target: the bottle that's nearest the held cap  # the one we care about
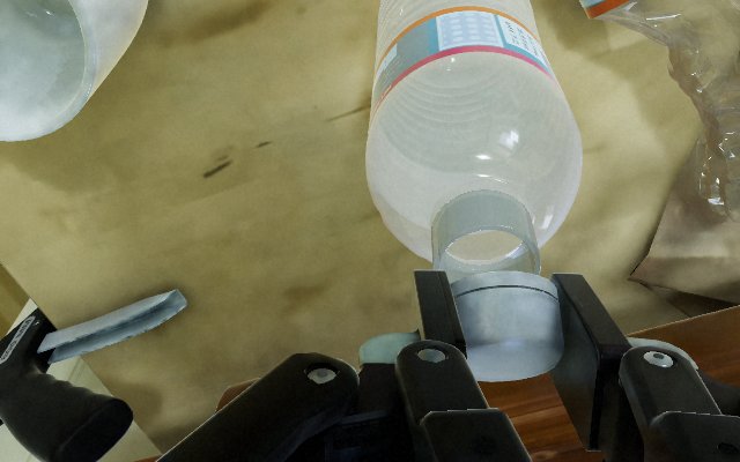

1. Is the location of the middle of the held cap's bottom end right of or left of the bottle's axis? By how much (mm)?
1.1 mm right
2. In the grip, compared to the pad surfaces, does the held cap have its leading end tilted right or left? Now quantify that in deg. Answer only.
1 degree left
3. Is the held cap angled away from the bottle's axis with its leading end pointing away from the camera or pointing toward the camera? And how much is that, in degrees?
25 degrees toward
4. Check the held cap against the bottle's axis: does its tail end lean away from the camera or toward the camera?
away
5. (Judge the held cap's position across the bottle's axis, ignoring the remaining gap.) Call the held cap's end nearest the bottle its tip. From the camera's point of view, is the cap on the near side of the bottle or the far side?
The near side.
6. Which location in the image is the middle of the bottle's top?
(487, 269)
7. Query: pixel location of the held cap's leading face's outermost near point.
(491, 270)
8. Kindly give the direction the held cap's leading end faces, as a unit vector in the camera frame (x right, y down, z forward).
[-0.01, -0.86, 0.51]
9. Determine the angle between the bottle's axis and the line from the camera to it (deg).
38
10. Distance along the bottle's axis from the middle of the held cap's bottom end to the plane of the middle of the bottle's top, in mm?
16.1 mm
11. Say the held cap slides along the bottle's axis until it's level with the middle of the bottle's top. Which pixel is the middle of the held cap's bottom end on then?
(489, 254)
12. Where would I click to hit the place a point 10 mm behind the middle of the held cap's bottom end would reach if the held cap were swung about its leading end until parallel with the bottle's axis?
(500, 327)
